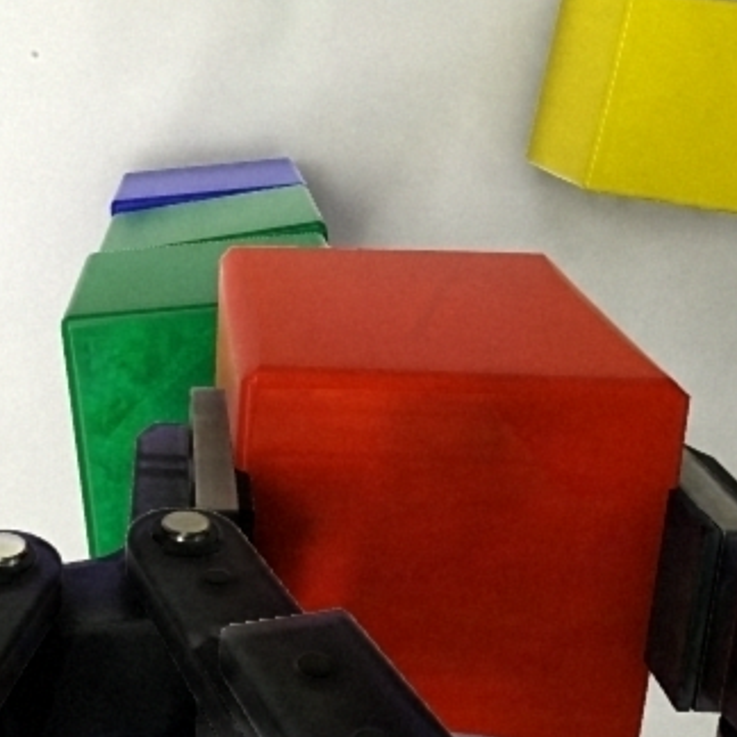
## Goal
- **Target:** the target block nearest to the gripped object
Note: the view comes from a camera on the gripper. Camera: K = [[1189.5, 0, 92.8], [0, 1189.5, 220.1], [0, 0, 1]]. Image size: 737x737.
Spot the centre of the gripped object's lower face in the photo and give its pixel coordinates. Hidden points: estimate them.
[374, 397]
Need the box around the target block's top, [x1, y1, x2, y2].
[59, 291, 378, 592]
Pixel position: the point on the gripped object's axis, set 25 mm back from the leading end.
[405, 472]
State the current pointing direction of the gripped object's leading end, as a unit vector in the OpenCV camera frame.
[0.06, -0.26, 0.96]
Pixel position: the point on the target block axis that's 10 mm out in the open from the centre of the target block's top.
[221, 471]
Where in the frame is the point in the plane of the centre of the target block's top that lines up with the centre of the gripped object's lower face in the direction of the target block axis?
[365, 378]
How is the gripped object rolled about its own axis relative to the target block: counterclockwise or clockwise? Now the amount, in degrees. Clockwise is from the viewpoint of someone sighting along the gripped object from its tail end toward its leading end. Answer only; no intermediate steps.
7 degrees clockwise
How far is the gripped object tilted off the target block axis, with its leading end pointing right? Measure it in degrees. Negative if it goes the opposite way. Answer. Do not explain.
0
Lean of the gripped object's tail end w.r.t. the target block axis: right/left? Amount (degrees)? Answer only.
0 degrees
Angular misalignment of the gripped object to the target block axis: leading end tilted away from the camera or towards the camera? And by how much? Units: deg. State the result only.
5 degrees towards
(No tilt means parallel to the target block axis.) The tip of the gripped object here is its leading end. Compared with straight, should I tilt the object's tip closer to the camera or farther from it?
Farther from the camera.
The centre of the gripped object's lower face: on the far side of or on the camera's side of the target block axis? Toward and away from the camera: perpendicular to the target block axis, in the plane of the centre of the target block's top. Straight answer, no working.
Camera's side
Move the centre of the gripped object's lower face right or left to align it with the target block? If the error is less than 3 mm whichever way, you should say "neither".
Left
